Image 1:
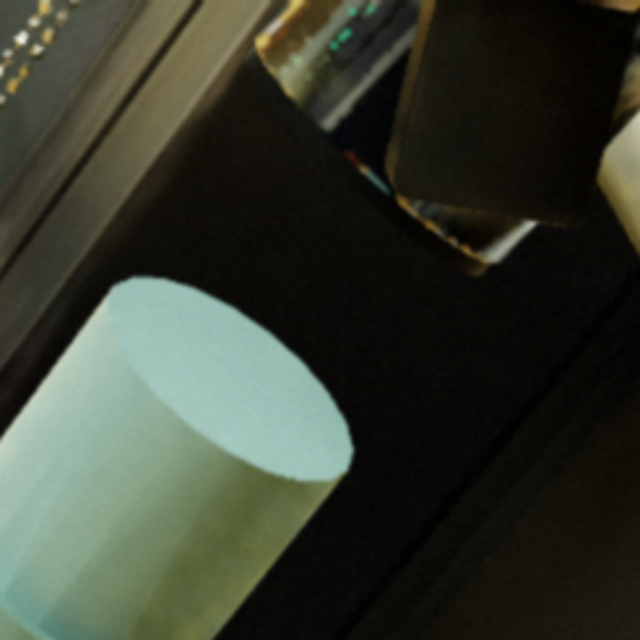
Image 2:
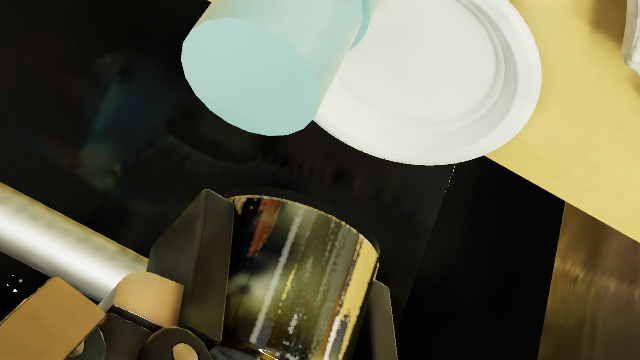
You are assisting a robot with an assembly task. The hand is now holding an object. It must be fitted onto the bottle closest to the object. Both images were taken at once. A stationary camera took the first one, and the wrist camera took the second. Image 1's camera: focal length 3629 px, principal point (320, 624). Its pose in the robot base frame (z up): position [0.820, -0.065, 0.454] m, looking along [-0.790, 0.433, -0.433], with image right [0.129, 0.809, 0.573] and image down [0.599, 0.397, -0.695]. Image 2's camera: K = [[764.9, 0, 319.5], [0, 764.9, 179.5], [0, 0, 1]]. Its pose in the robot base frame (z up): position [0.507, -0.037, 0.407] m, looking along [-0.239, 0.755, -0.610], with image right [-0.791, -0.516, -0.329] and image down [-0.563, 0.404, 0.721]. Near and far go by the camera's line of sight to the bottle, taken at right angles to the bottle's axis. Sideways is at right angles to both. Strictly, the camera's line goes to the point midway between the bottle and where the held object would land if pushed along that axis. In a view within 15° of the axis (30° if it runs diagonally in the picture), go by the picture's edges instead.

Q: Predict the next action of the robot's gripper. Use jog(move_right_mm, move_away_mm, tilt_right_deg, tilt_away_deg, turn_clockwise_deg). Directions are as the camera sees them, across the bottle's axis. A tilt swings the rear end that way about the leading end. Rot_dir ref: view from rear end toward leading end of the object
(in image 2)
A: jog(-24.5, -15.1, -5, -9, 0)
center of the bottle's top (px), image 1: (232, 376)
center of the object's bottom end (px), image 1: (362, 167)
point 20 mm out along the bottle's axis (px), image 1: (339, 239)
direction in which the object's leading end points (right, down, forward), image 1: [-0.66, 0.70, 0.27]
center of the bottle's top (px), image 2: (248, 81)
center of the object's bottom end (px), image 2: (299, 229)
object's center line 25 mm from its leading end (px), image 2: (261, 335)
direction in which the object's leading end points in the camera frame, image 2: [0.30, -0.83, 0.47]
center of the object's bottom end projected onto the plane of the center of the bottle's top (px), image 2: (326, 171)
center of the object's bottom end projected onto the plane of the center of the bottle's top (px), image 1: (273, 282)
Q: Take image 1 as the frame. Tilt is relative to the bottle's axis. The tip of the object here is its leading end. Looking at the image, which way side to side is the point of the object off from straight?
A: Left
